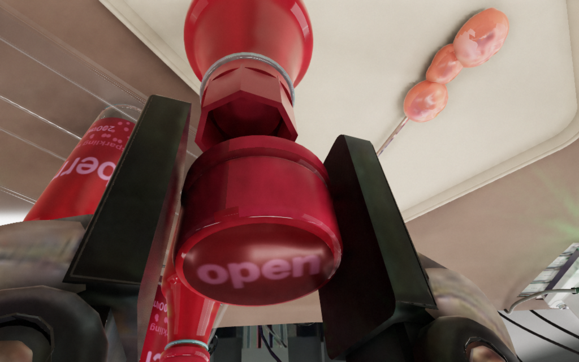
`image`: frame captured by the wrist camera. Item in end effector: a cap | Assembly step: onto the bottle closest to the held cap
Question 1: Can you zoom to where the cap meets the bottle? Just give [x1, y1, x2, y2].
[80, 20, 370, 310]
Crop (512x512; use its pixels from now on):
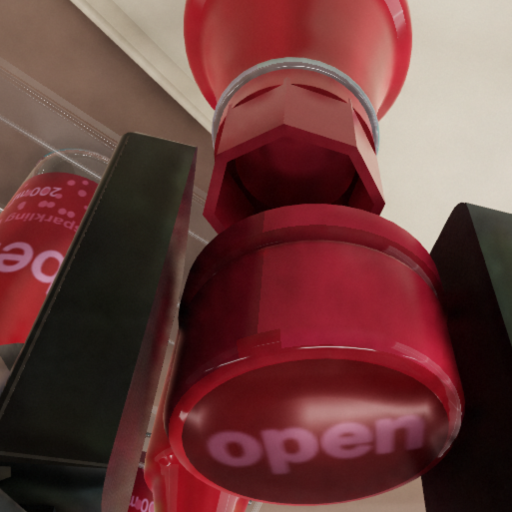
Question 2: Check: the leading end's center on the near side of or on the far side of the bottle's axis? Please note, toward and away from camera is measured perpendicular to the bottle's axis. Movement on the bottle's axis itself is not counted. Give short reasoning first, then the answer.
Leading end at (316, 308), bottle at (294, 208)
Gap along the axis ≈ 16.3 mm
Pushed straight on, it lands at (314, 225)
Its miss has a component of 16.5 px to the far side
Scale that way ≈ 6.13 px/mm
Offset = 16.5 / 6.13 = 2.7 mm
Final answer: far side
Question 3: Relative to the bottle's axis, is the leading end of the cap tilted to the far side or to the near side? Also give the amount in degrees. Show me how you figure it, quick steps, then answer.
Leading end at (316, 308)
10 mm back along its center line: (317, 378)
If it were straight, that would be at (317, 377)
The difference has a component of 1.5 px to the far side
At about 6.26 px/mm, that's 1.5 / 6.26 = 0.2 mm
Its rear end leans asin(0.2 / 10) = 1° that way, so its leading end points to the near side
Final answer: near side, 1°
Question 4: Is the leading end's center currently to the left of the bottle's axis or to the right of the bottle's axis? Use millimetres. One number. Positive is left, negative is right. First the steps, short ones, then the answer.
Leading end at (316, 308), bottle at (294, 208)
Gap along the axis ≈ 16.3 mm
Pushed straight on, it lands at (314, 225)
Its miss has a component of 20.3 px right
Scale that way ≈ 7.47 px/mm
Offset = 20.3 / 7.47 = 2.7 mm
Final answer: -2.7
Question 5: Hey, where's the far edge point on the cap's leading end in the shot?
(313, 386)
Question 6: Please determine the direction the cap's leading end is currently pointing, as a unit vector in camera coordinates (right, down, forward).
[-0.09, -0.68, 0.73]
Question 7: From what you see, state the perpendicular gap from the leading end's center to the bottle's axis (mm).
3.8 mm
